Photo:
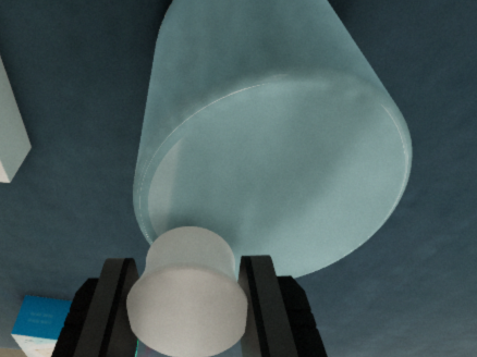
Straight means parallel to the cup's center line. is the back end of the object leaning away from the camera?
no
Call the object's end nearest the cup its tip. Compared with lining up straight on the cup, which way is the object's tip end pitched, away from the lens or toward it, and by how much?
Away from the lens, 18.4°
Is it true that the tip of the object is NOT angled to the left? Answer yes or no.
no
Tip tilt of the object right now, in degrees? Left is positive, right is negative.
+1.9°
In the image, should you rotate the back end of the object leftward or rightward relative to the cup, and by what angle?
Leftward, 1.9°
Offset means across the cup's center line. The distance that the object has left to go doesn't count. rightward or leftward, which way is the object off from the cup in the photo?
leftward
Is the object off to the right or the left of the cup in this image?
The left
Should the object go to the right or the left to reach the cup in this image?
The right
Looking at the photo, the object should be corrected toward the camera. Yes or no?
Yes
